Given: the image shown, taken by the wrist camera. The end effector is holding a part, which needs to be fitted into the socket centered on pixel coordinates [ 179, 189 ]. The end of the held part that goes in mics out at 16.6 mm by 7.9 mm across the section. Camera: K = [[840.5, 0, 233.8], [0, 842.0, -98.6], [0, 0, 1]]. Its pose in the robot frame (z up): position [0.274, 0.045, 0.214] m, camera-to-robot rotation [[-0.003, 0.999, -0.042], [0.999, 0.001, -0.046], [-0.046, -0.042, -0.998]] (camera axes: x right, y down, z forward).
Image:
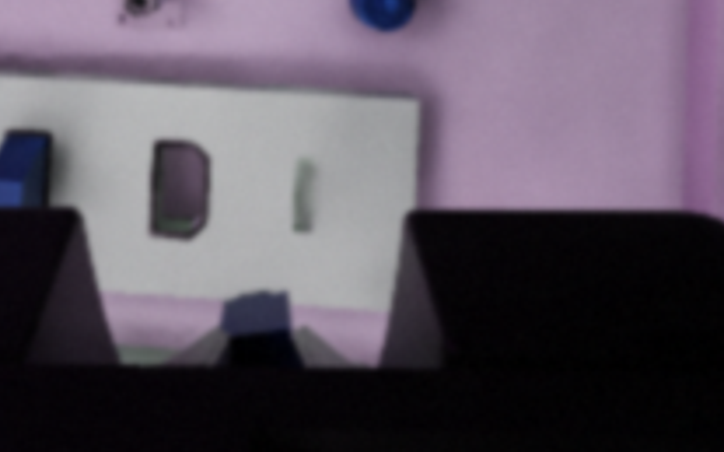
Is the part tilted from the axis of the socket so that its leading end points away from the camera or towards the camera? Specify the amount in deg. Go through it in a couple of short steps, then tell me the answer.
If it were straight, the part would be seen about 25° from end-on
It's seen about 21° from end-on
Its tail end leans 25 - 21 = 4° towards the camera, so its leading end points away from the camera
Answer: 4° away
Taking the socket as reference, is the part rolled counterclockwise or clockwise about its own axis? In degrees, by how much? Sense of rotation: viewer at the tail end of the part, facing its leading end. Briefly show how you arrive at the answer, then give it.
Across its leading end, its midline runs from (244, 338) to (285, 333)
Matched to the socket, that would run from (244, 334) to (285, 337)
So it's rolled about 11° counterclockwise
Answer: 11° counterclockwise
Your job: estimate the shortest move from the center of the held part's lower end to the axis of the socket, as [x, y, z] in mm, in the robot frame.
[-17.5, -20.4, 0.0]
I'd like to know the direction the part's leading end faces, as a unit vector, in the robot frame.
[0.07, 0.00, -1.00]
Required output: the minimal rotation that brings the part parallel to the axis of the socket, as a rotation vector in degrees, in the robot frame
[0, 4, 0]
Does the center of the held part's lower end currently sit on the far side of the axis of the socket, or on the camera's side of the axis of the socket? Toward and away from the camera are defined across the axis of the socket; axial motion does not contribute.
far side
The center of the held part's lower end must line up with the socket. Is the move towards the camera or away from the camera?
towards
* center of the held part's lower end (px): (264, 336)
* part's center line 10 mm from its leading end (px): (264, 358)
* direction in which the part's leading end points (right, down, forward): [0.04, 0.11, 0.99]
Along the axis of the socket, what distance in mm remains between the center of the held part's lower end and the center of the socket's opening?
Hard to tell at this size: about 19 to 41 mm. A closer look would help.
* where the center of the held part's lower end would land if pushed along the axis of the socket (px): (266, 267)
